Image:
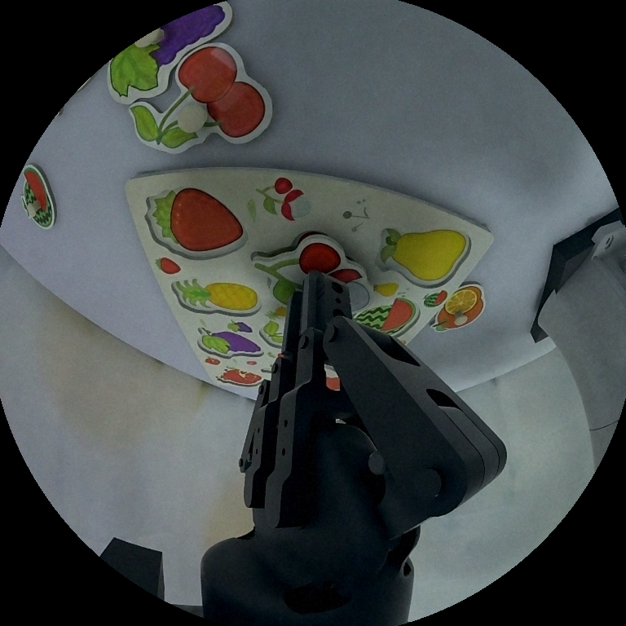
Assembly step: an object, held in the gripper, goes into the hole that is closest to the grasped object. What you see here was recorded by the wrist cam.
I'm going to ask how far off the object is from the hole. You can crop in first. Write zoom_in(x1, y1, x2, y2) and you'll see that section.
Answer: zoom_in(200, 130, 440, 370)
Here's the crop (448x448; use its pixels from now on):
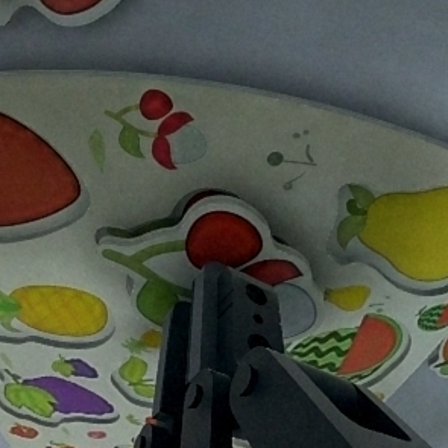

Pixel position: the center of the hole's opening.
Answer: (210, 276)

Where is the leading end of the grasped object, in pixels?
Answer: (218, 286)

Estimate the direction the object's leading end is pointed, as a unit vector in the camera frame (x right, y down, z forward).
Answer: [-0.01, -0.80, 0.60]

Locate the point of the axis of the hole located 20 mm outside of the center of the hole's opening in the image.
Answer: (210, 321)

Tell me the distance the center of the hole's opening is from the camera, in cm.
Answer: 13.9 cm

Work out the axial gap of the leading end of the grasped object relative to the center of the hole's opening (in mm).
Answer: 8.5 mm

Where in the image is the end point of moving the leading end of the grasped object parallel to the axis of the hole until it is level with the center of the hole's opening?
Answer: (218, 268)

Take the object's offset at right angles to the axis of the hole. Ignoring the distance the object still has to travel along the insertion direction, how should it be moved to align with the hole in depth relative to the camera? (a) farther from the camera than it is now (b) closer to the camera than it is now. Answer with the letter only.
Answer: a

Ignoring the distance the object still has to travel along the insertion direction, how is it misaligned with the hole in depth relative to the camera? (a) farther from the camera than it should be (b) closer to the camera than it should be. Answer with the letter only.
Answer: b

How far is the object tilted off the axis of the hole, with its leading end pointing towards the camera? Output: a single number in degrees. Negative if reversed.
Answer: +0.9

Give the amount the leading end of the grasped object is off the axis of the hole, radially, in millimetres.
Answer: 4.3 mm
